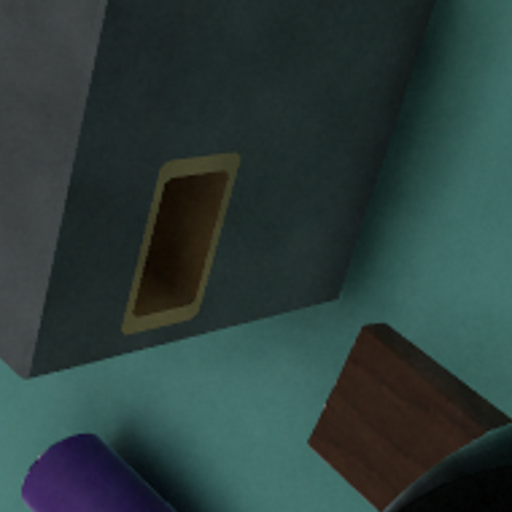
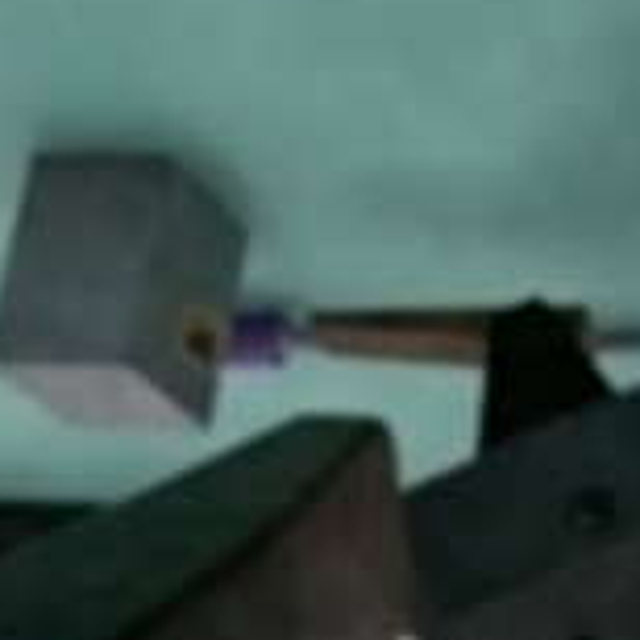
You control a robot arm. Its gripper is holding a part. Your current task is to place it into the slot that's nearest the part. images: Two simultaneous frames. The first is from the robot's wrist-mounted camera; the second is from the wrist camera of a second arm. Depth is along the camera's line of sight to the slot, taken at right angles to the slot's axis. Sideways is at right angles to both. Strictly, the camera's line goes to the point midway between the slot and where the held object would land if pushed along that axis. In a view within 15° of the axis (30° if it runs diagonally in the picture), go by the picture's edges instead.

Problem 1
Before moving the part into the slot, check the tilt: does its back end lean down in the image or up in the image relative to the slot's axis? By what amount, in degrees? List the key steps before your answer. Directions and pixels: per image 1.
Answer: Leading end at (343, 382)
10 mm back along its center line: (417, 444)
If it were straight, that would be at (417, 443)
The difference has a component of 0.8 px down in the image
At about 11.04 px/mm, that's 0.8 / 11.04 = 0.1 mm
Its back end leans asin(0.1 / 10) = 1° that way, so its leading end points up in the image
So: 1° down

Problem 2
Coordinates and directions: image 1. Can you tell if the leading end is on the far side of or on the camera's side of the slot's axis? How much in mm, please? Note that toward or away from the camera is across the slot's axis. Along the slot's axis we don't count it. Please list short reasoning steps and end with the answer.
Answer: Image 1: leading end at (343, 382), slot at (180, 244)
Image 2: leading end at (317, 333), slot at (201, 339)
Let g be the gap along the axis, d the offset away from image 1's camera, and s the offset downward in image 1
s ≈ 0.3 mm
In image 1 it looks 19.4 mm out along the axis: 0.79 g + 0.62 d = 19.4
In image 2 it looks -1.7 mm across the axis (down is positive): -0.56 d + 0.83 s = -1.7
Solving: g = 21.8 mm, d = 3.5 mm
So: 3.5 mm to the far side

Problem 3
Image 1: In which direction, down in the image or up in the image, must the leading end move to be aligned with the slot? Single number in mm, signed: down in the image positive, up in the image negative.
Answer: -0.3

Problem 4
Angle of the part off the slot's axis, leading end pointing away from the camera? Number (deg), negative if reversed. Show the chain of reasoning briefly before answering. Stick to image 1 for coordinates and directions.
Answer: Leading end at (343, 382)
10 mm back along its center line: (417, 444)
If it were straight, that would be at (417, 443)
The difference has a component of 0.7 px away from the camera
At about 4.76 px/mm, that's 0.7 / 4.76 = 0.1 mm
Its back end leans asin(0.1 / 10) = 1° that way, so its leading end points towards the camera
So: -1

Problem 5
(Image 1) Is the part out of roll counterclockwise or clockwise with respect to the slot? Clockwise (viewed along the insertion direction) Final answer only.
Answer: Clockwise
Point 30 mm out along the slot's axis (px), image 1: (391, 418)
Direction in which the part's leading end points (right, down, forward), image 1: [-0.74, -0.56, 0.38]
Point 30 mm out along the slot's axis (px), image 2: (351, 343)
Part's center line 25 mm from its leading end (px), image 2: (443, 336)
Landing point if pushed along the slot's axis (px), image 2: (208, 330)
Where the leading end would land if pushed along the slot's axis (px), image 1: (195, 260)

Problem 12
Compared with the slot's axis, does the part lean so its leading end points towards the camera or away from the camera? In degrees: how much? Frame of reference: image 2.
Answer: 1° towards

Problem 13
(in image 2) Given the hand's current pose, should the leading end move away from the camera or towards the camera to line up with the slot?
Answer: Towards

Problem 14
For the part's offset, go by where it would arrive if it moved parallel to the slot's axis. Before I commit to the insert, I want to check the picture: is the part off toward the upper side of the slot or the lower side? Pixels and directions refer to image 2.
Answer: It's off toward the upper side in the picture.

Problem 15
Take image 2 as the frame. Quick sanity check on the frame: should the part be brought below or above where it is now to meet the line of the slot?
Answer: Below
